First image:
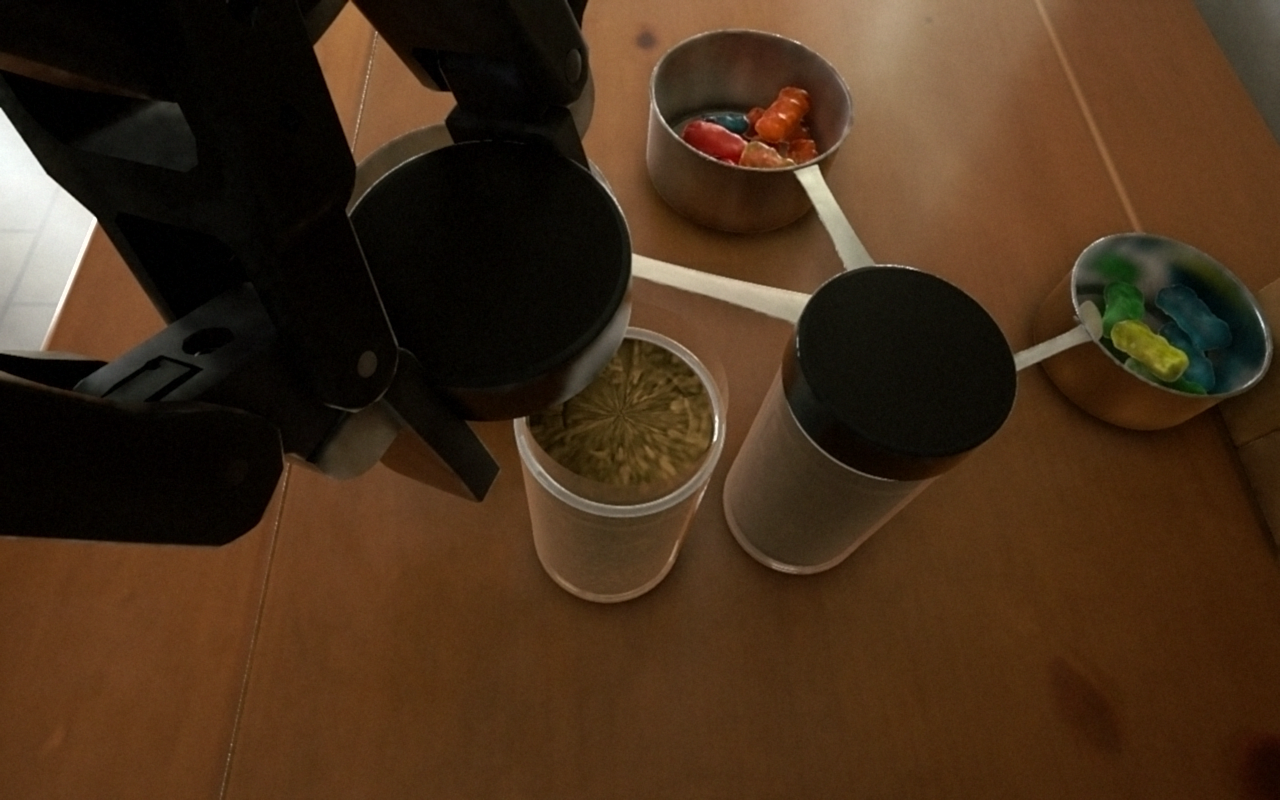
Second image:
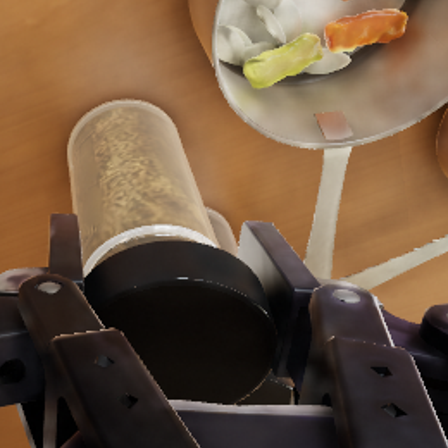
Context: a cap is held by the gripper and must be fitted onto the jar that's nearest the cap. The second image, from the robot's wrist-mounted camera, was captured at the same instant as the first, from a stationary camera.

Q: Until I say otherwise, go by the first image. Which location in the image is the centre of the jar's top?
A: (621, 412)

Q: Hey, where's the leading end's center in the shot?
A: (495, 297)

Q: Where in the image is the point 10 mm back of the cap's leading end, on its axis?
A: (486, 261)

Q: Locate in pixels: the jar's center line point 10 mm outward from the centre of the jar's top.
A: (624, 388)

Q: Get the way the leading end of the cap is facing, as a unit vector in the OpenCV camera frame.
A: [-0.03, 0.41, 0.91]

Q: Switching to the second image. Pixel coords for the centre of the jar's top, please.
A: (154, 287)

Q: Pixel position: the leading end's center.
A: (167, 314)

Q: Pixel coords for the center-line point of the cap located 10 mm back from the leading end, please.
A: (171, 347)

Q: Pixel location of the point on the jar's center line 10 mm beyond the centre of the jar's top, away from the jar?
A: (159, 312)

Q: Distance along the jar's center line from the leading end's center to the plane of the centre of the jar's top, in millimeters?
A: 31.9 mm

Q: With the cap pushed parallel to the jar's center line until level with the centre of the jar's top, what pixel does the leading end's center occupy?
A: (146, 227)

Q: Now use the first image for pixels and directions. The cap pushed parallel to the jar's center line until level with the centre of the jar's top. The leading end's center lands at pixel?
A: (511, 389)

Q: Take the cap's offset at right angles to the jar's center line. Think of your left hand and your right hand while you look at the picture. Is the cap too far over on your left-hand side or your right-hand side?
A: It's too far over on the left-hand side.

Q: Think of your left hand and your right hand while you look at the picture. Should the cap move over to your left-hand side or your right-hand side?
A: It should move over to the right-hand side.

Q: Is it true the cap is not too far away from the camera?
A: No

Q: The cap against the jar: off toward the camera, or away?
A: away

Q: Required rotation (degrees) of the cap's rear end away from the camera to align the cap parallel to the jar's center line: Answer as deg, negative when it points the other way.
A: 3

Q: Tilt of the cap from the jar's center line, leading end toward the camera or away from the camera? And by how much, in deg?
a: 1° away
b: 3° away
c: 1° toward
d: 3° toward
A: b

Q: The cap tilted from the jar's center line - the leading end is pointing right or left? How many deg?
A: Right, 3°

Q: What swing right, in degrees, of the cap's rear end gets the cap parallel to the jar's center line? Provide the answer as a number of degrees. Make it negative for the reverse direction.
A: 3
